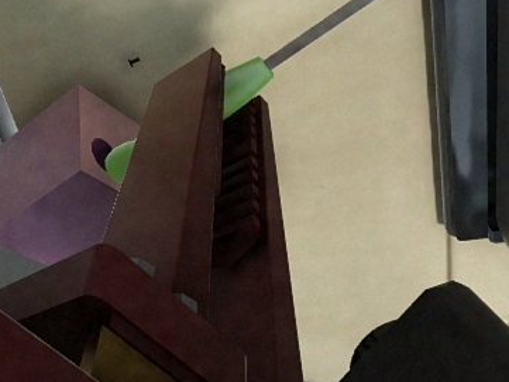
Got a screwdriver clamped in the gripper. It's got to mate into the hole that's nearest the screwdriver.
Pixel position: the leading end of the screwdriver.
(114, 170)
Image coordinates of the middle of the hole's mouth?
(105, 155)
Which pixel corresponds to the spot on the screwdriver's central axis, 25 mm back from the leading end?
(177, 126)
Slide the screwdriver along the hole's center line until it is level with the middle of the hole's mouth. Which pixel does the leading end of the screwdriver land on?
(100, 179)
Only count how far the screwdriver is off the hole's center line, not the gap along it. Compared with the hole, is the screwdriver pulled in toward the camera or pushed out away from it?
Pulled in
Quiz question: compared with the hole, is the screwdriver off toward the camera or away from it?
Toward it
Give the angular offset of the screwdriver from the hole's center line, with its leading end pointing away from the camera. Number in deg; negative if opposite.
0.5
